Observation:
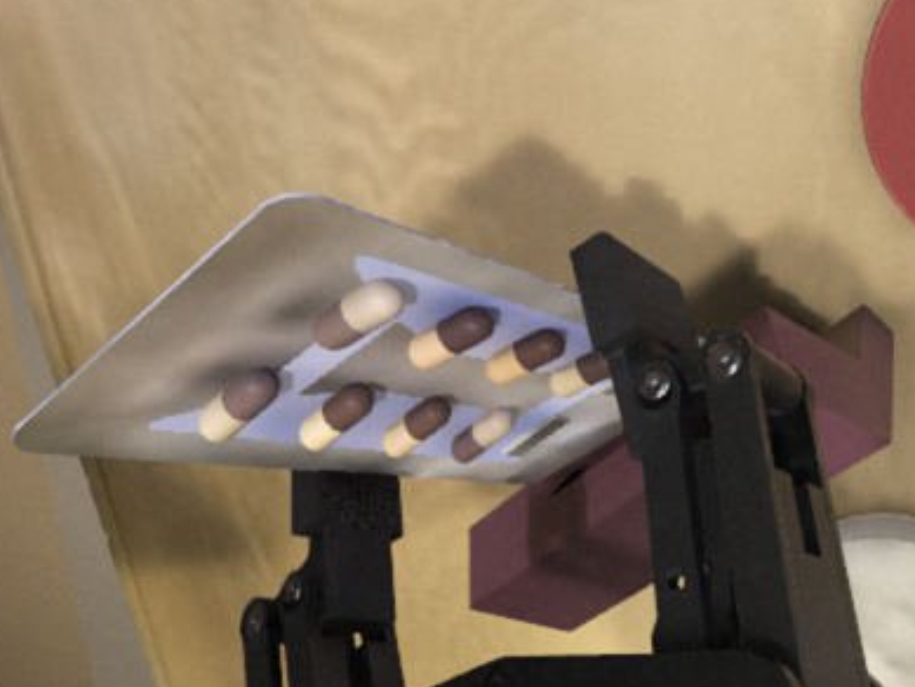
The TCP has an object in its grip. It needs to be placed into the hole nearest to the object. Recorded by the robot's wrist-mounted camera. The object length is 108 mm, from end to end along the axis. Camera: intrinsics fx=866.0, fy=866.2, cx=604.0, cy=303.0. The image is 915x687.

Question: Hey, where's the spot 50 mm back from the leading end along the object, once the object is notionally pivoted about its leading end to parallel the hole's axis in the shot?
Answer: (436, 338)
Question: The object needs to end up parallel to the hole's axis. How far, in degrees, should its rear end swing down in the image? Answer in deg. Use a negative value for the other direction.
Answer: -6.8
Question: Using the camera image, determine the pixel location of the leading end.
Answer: (639, 423)
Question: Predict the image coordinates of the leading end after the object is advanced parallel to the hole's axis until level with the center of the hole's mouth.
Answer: (666, 435)
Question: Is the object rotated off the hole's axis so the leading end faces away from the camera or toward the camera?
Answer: Away
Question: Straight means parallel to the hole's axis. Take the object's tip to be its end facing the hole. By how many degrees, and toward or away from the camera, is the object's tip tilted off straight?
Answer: 20.4 degrees, away from the camera.
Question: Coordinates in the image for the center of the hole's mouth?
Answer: (633, 432)
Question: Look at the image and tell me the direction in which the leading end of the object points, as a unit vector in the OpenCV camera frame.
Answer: [0.56, 0.21, 0.80]
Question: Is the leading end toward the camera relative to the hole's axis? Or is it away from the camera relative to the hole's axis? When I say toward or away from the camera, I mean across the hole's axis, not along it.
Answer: Toward
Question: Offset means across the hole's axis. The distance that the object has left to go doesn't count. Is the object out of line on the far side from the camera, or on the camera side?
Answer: On the camera side, 11.2 mm.
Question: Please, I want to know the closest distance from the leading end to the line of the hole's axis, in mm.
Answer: 11.4 mm
